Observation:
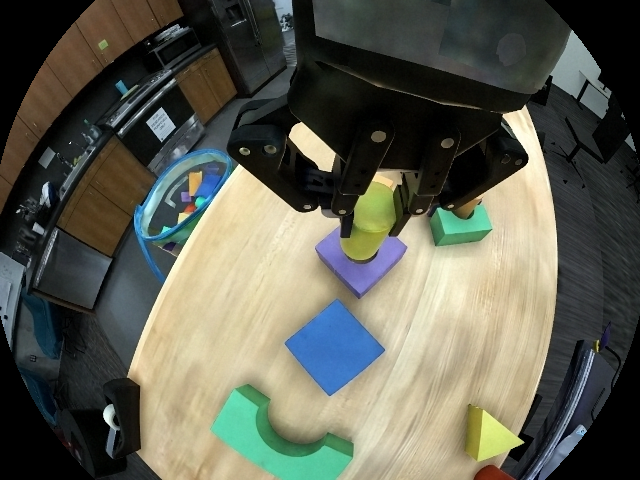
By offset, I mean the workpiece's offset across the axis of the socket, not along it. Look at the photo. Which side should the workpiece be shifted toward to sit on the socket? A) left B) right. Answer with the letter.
B
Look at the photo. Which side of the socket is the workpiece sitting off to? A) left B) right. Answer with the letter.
A
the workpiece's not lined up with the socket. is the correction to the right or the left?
to the right
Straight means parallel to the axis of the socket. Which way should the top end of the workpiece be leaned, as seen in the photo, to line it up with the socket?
Left
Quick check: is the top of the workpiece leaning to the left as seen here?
No.
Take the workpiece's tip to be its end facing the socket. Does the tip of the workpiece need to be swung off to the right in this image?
Yes.
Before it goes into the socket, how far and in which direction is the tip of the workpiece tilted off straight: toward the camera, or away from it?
5° away from the camera
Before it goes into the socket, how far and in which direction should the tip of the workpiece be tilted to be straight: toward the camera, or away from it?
5° toward the camera
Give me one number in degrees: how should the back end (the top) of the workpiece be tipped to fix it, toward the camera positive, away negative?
-5°
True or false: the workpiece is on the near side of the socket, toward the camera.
True
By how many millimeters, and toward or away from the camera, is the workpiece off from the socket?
7.0 mm toward the camera.
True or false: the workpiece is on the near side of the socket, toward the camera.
True
